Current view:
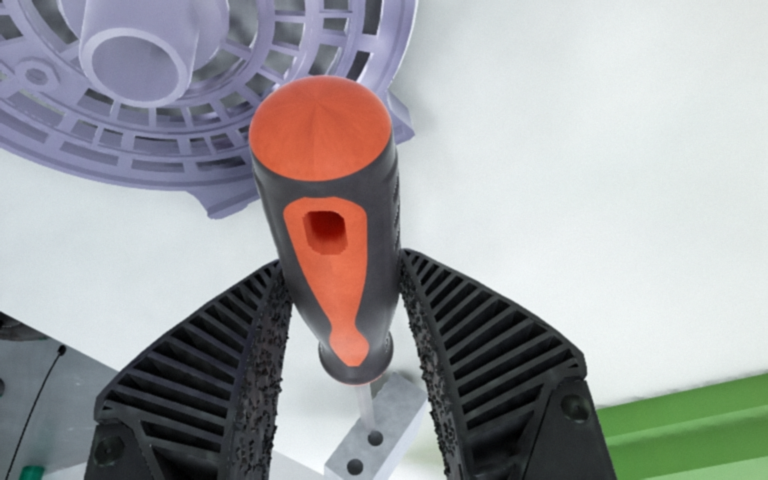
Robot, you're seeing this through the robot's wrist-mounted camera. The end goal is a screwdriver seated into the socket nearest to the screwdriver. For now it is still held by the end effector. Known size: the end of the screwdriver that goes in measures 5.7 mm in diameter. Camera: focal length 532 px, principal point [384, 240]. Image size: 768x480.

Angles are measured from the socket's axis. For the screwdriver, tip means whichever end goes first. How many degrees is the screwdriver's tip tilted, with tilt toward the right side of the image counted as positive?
4.5°

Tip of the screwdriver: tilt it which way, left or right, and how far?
4.5° to the left

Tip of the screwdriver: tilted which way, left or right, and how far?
4.5° to the right

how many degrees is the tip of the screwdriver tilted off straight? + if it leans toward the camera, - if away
-8.5°

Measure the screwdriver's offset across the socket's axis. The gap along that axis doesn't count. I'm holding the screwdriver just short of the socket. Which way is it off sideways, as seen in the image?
Left.
